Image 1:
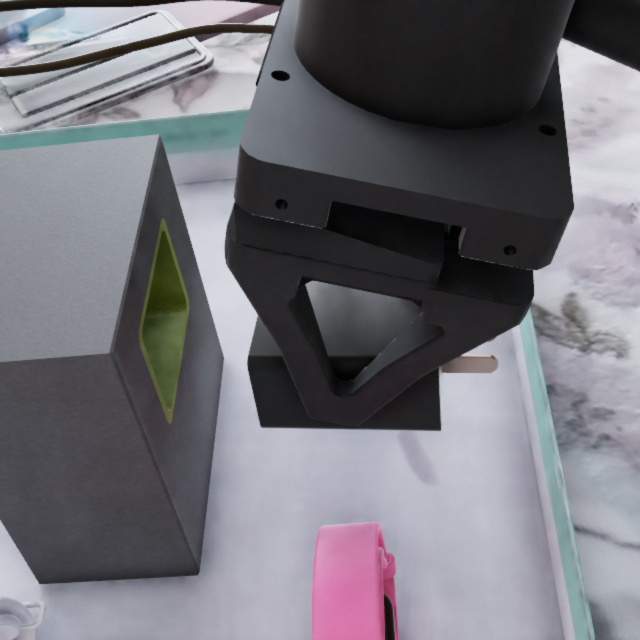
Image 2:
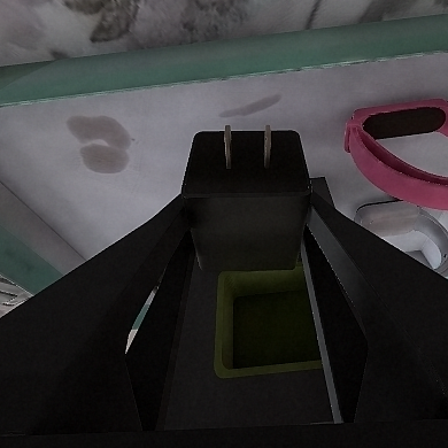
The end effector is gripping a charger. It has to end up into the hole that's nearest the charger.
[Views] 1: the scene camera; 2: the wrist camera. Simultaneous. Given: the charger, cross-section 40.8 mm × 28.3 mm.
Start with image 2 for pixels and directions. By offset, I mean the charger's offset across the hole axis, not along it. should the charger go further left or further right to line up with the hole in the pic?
further right

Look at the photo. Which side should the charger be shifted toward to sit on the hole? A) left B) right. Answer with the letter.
B

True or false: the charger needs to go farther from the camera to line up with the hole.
False

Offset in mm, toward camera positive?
-22.4 mm

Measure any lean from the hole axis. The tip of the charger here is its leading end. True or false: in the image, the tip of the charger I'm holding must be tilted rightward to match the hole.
True

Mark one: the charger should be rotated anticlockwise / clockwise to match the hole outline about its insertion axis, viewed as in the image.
anticlockwise

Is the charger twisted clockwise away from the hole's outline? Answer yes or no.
Yes
